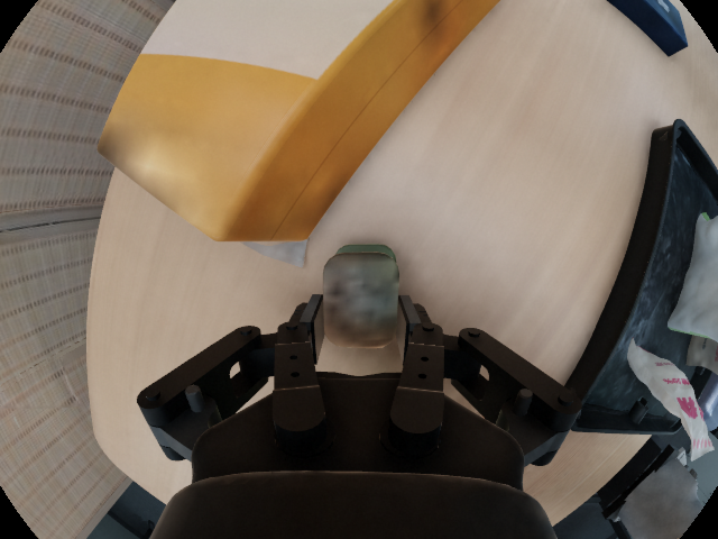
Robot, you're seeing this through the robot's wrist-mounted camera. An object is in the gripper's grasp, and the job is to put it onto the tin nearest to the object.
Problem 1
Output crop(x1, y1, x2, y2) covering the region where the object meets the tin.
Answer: crop(280, 160, 480, 360)
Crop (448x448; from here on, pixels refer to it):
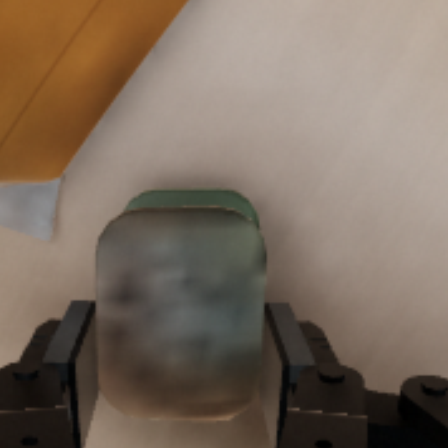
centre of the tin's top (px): (187, 284)
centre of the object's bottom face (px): (179, 316)
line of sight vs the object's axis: 20°
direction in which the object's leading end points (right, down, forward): [0.02, -0.23, 0.97]
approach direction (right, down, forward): [0.08, -0.21, 0.97]

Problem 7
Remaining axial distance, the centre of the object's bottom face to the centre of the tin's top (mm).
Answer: Can't tell exactly at this size: roughly 14 to 33 mm. A closer look would settle it.
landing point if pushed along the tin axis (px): (186, 284)
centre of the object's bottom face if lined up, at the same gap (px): (180, 315)

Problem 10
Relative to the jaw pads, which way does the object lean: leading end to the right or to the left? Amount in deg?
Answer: Hard to tell from this view: somewhere between 6° left and 29° right. A closer look or another angle would help.
